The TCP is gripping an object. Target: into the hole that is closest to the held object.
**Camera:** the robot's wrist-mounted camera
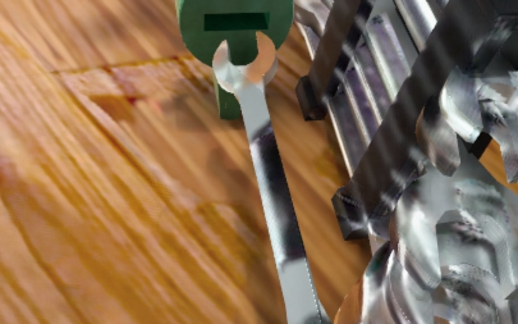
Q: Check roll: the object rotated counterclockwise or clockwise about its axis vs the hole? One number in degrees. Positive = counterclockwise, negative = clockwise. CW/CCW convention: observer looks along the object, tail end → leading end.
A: 18

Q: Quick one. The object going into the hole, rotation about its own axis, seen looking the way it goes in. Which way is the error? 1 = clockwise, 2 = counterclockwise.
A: 2

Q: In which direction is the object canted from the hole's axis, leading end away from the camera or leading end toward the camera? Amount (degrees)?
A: Toward, 6°

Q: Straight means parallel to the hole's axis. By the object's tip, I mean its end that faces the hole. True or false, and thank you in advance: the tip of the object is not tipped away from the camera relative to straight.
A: True
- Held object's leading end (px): x=240, y=40
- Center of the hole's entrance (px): x=236, y=21
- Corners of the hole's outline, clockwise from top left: x=204, y=13, x=270, y=12, x=268, y=29, x=203, y=31
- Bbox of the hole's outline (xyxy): [203, 12, 270, 31]
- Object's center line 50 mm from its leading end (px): x=276, y=198
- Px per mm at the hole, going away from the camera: 3.3
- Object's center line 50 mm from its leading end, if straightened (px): x=274, y=186
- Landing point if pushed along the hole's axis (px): x=236, y=21
